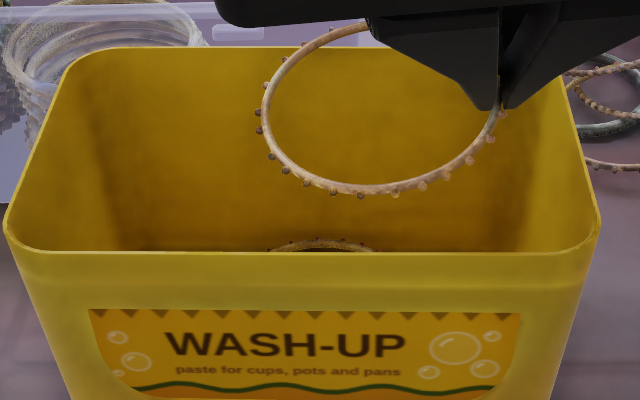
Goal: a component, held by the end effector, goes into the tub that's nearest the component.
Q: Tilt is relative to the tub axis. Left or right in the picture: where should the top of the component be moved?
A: Right
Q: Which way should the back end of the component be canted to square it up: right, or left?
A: It should be canted right.
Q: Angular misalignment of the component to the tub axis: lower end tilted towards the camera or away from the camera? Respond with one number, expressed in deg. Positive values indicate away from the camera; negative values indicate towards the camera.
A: 11
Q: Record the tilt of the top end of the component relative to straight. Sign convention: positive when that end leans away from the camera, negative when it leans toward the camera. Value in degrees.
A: -11°
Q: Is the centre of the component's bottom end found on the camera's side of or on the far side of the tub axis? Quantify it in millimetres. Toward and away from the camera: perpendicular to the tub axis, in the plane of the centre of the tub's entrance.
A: far side, 2 mm
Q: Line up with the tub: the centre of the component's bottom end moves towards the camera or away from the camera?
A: towards
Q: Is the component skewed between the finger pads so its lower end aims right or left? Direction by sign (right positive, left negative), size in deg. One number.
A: 2
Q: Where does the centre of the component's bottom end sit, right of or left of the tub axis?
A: right
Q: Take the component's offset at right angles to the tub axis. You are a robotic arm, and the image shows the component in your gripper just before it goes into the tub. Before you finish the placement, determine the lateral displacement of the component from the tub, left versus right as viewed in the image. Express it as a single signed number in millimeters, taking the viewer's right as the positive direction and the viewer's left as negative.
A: +18 mm
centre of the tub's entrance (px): (303, 138)
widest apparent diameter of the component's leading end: 253 px
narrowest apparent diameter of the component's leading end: 177 px
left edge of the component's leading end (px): (256, 118)
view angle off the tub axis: 54°
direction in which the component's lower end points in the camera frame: [0.16, 0.63, 0.76]
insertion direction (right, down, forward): [0.03, 0.77, 0.63]
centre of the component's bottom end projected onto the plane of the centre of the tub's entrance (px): (379, 132)
